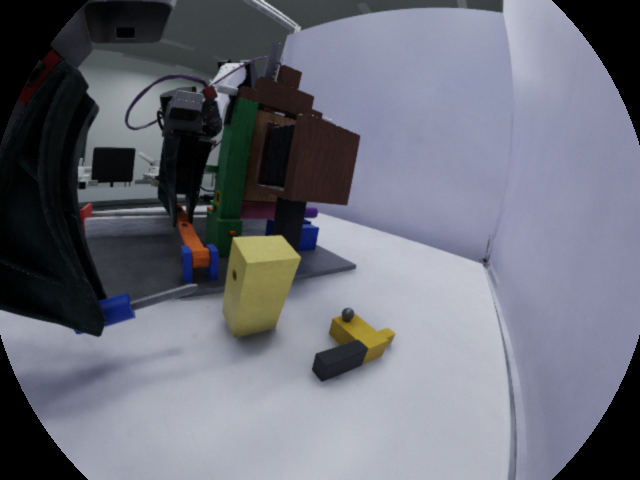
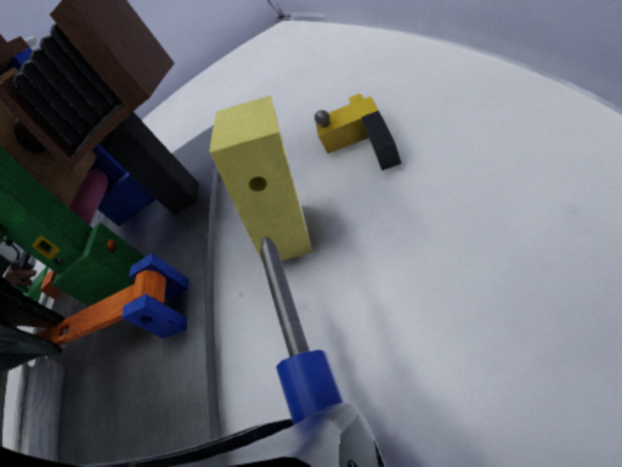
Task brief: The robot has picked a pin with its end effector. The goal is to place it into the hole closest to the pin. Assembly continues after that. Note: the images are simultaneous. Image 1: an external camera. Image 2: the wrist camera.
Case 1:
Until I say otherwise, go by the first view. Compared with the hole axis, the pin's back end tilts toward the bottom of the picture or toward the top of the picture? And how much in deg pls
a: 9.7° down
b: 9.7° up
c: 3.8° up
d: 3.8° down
a
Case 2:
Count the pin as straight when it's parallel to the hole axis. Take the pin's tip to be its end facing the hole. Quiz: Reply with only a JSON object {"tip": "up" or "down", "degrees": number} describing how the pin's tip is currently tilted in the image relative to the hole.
{"tip": "up", "degrees": 9.7}
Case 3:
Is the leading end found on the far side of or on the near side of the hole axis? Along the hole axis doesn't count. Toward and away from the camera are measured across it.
far side
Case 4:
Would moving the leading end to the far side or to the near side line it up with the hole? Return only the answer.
near side
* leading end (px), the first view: (197, 286)
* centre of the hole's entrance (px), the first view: (234, 275)
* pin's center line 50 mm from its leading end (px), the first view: (121, 308)
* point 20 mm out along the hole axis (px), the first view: (203, 278)
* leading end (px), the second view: (265, 238)
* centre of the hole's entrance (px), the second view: (257, 184)
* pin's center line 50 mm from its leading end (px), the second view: (308, 381)
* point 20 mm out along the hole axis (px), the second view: (261, 219)
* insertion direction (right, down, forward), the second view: [-0.18, -0.72, 0.67]
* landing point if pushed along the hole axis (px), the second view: (260, 195)
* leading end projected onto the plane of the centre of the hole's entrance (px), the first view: (233, 281)
